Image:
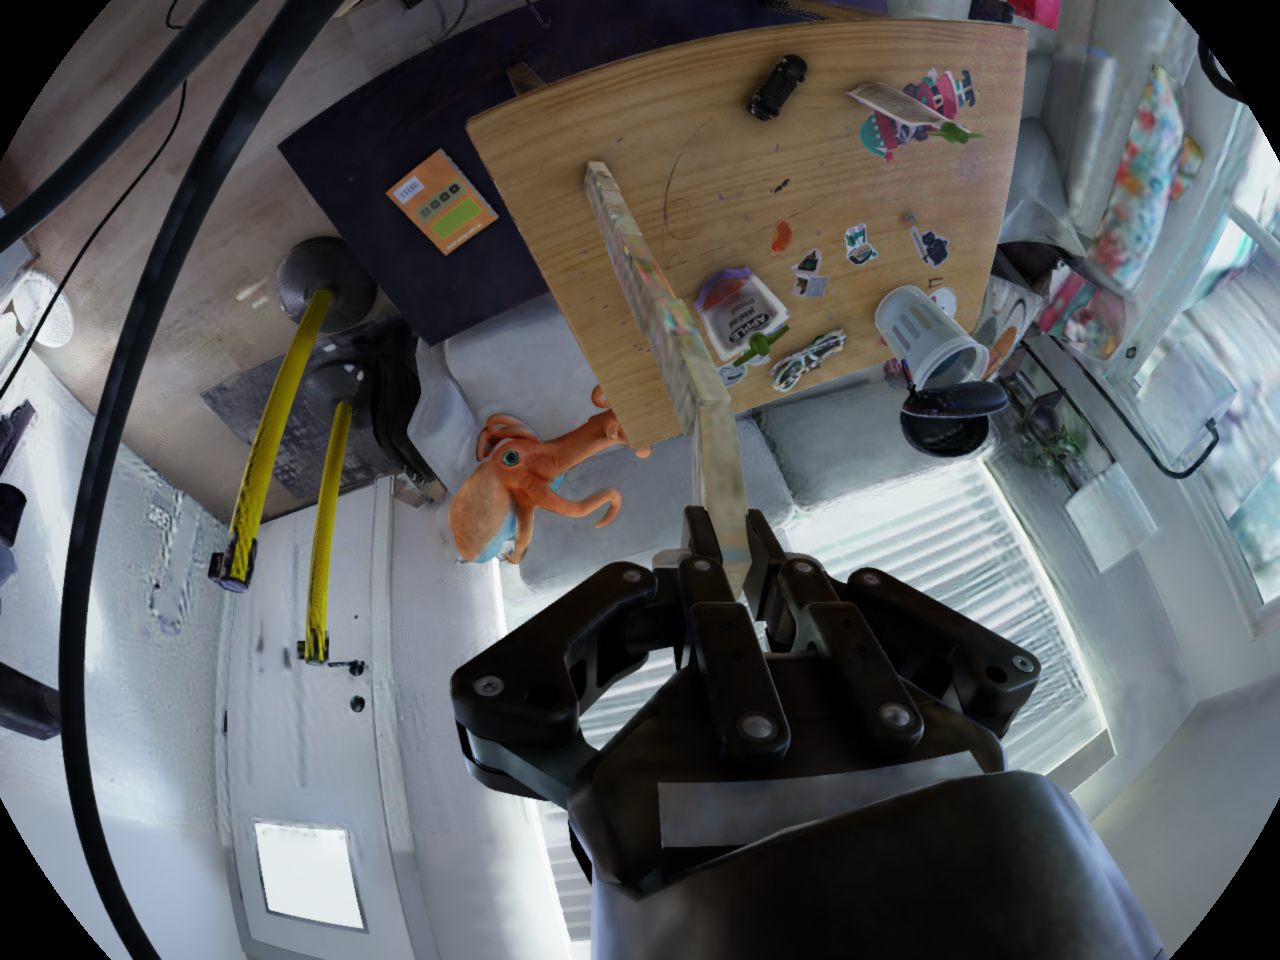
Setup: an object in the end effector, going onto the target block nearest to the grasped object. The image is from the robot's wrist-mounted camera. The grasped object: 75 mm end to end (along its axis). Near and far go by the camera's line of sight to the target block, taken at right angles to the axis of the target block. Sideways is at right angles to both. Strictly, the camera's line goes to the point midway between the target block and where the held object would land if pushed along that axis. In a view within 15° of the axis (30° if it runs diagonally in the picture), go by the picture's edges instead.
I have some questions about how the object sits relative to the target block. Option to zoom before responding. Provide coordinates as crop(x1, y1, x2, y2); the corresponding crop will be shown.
crop(610, 320, 880, 590)
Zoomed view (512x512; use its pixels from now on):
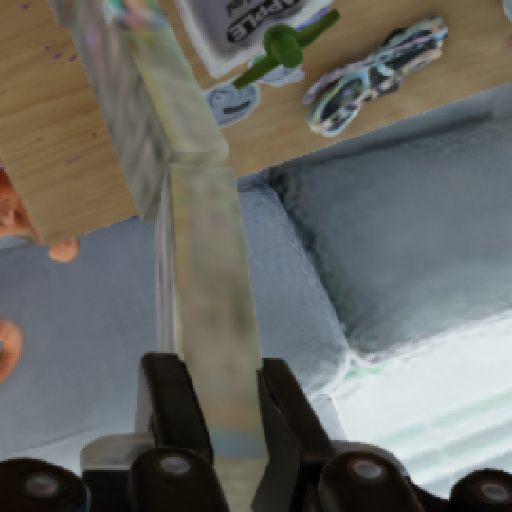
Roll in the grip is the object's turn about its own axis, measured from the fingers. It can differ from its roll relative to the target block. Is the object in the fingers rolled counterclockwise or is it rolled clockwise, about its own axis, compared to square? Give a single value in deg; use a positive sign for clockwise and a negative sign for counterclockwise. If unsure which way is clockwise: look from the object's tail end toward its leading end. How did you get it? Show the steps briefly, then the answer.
Across its leading end, its midline runs from (159, 205) to (225, 210)
Square in the fingers, that would run from (159, 204) to (225, 210)
So it's rolled about 2° counterclockwise
So: -2
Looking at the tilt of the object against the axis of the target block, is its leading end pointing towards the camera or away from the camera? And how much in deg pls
away, 15 degrees
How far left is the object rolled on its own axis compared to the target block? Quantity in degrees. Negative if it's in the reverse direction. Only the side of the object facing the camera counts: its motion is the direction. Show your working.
Across its leading end, its midline runs from (159, 205) to (225, 210)
Matched to the target block, that would run from (160, 201) to (224, 213)
So it's rolled about 8° left
So: +8
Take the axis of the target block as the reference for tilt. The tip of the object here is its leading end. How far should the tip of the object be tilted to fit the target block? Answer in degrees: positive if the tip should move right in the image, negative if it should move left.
-11°
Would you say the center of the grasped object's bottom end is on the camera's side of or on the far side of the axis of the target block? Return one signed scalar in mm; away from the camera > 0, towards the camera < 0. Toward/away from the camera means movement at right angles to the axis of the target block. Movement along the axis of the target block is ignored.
-2.0
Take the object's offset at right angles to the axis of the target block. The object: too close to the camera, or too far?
Too close
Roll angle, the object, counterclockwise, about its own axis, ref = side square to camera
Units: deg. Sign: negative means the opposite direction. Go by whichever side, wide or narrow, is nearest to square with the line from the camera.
-12
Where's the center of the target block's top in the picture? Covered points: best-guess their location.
(185, 188)
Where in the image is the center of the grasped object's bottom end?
(192, 207)
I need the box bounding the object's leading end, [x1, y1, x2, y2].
[153, 161, 234, 250]
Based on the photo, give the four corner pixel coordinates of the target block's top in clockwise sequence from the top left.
(170, 150), (231, 150), (197, 222), (140, 225)
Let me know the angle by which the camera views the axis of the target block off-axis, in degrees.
53 degrees
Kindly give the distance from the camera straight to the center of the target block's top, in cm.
21.7 cm
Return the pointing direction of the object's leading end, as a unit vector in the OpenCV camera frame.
[0.04, -0.73, 0.69]
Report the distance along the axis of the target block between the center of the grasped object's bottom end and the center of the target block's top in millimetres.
7.3 mm
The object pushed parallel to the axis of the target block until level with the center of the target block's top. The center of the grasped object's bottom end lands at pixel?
(182, 183)
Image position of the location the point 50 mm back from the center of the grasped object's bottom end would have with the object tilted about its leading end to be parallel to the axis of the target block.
(270, 398)
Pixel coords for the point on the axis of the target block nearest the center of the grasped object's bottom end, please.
(195, 212)
